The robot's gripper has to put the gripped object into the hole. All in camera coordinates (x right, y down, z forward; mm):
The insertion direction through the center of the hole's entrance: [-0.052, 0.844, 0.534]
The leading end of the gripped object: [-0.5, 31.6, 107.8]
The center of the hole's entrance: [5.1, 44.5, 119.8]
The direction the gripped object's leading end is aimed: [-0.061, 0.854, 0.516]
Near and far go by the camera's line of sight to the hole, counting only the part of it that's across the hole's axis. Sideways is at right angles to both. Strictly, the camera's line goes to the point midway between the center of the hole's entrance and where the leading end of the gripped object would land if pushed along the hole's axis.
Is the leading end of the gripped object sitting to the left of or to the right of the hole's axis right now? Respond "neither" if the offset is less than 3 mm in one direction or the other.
left

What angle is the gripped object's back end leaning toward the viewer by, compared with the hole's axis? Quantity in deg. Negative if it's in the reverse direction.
-1

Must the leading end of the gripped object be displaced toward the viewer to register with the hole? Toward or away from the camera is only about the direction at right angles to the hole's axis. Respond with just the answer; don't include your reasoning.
no
